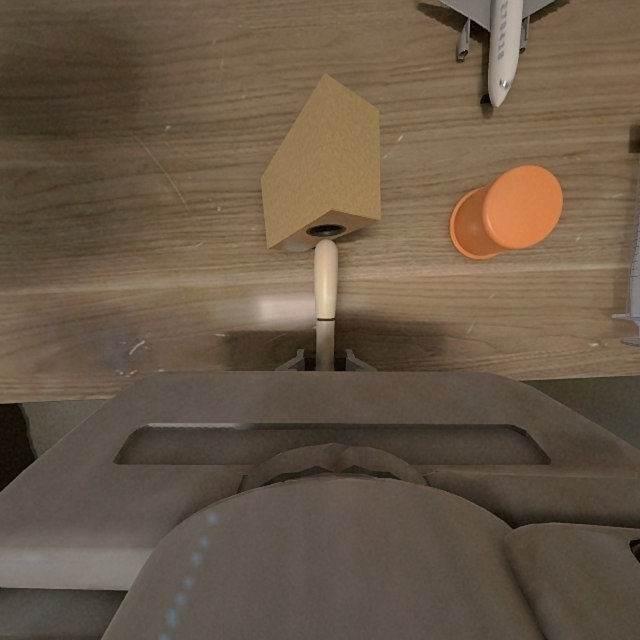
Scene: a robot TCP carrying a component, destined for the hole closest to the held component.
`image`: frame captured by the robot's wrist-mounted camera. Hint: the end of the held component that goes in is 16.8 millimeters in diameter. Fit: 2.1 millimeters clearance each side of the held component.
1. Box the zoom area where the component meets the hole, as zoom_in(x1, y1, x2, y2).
zoom_in(250, 200, 370, 320)
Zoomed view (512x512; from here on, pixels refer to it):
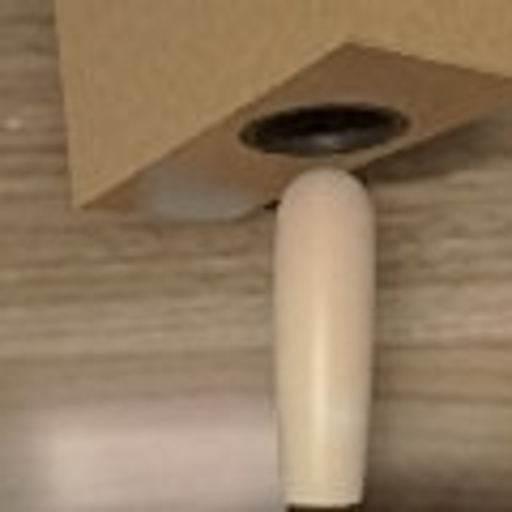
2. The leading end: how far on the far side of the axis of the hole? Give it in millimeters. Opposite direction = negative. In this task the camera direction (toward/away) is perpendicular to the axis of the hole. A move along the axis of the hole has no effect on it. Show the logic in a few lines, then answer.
Leading end at (325, 169), hole at (324, 132)
Gap along the axis ≈ 1.6 mm
Pushed straight in, it lands at (325, 158)
Its miss has a component of 26.3 px to the far side
Scale that way ≈ 1.83 px/mm
Offset = 26.3 / 1.83 = 14.4 mm
So: 14.4
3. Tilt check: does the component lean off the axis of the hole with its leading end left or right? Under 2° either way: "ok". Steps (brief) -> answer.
Leading end at (325, 169)
30 mm back along its center line: (323, 356)
If it were straight, that would be at (335, 356)
The difference has a component of 12.1 px left
At about 5.95 px/mm, that's 12.1 / 5.95 = 2.0 mm
Its rear end leans asin(2.0 / 30) = 4° that way, so its leading end points right
So: right
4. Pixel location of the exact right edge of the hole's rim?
(396, 126)
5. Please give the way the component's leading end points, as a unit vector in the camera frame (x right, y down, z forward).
[0.01, -0.99, -0.17]
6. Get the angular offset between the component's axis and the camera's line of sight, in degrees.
78°
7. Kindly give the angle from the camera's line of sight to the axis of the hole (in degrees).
74°
